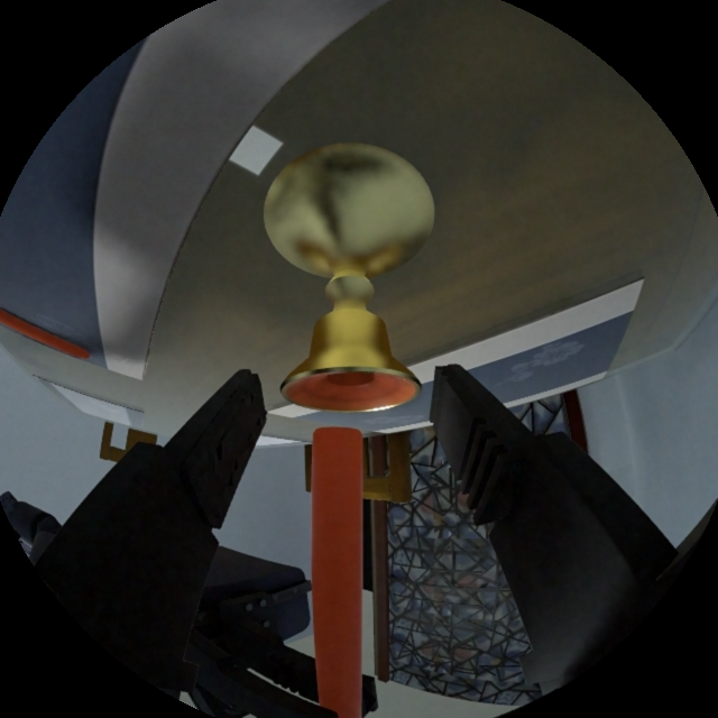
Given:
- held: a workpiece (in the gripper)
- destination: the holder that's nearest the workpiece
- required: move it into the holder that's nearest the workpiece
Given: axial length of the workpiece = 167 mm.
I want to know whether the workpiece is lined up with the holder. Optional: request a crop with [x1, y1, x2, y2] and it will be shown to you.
[160, 290, 460, 590]
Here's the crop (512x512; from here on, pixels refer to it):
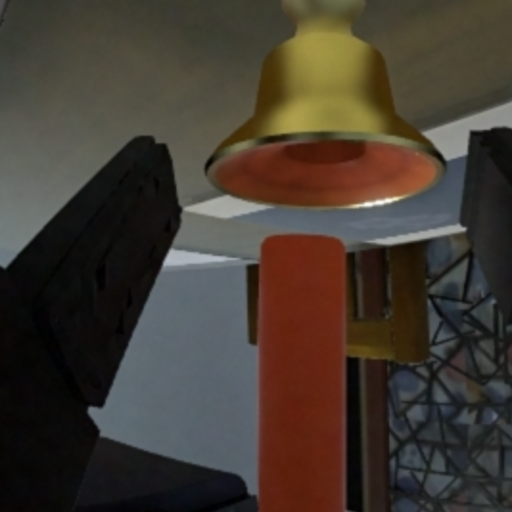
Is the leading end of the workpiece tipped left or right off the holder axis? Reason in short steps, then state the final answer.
Leading end at (303,240)
30 mm back along its center line: (301,454)
If it were straight, that would be at (307,454)
The difference has a component of 6.2 px left
At about 7.67 px/mm, that's 6.2 / 7.67 = 0.8 mm
Its rear end leans asin(0.8 / 30) = 2° that way, so its leading end points right
=> Right
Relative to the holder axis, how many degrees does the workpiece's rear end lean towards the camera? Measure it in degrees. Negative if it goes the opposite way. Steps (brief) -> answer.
If it were straight, the workpiece would be seen about 81° from end-on
It's seen about 81° from end-on
Its rear end leans 81 - 81 = 0°
=> 0
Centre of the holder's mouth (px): (325,182)
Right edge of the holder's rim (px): (429,180)
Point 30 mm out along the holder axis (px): (330,392)
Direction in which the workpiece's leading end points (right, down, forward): [0.00, -0.91, 0.42]
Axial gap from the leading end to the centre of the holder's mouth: 8.7 mm
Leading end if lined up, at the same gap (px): (327,242)
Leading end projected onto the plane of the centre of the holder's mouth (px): (302,180)
